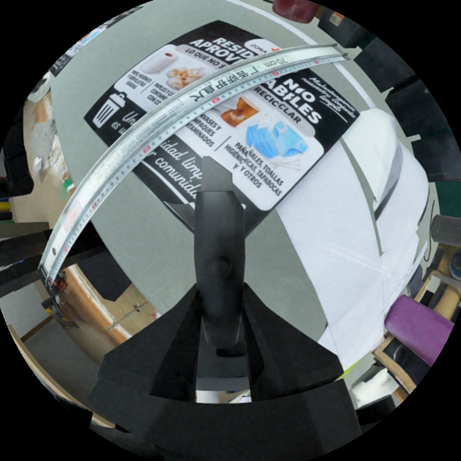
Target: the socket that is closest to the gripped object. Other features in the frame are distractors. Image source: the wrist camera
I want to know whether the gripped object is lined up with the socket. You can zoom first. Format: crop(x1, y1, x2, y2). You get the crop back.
crop(120, 200, 300, 380)
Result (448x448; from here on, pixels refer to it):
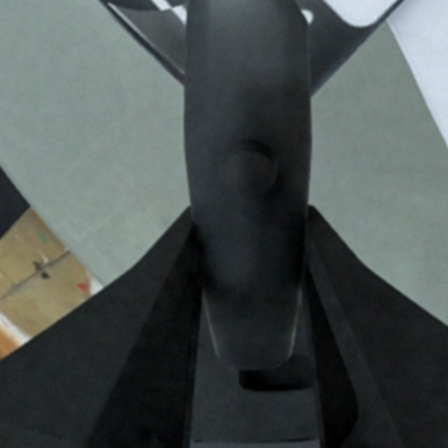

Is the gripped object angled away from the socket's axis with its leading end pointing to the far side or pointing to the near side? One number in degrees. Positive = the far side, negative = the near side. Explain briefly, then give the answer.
Leading end at (254, 358)
50 mm back along its center line: (251, 266)
If it were straight, that would be at (251, 240)
The difference has a component of 21.7 px to the near side
At about 1.86 px/mm, that's 21.7 / 1.86 = 11.7 mm
Its rear end leans asin(11.7 / 50) = 14° that way, so its leading end points to the far side
Answer: 14

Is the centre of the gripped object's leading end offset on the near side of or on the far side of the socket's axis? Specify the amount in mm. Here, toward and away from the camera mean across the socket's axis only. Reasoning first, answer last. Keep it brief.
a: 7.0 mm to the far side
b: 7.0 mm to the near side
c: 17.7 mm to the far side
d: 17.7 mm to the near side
Leading end at (254, 358), socket at (277, 372)
Gap along the axis ≈ 16.0 mm
Pushed straight in, it lands at (255, 385)
Its miss has a component of 13.1 px to the near side
Scale that way ≈ 1.87 px/mm
Offset = 13.1 / 1.87 = 7.0 mm
Answer: b

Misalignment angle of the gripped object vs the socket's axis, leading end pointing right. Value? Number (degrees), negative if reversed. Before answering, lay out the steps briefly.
Leading end at (254, 358)
50 mm back along its center line: (251, 266)
If it were straight, that would be at (251, 240)
The difference has a component of 1.1 px right
At about 3.61 px/mm, that's 1.1 / 3.61 = 0.3 mm
Its rear end leans asin(0.3 / 50) = 0° that way
Answer: 0

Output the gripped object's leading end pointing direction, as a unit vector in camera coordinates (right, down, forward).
[-0.02, 0.93, 0.36]

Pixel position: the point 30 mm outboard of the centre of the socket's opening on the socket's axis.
(278, 317)
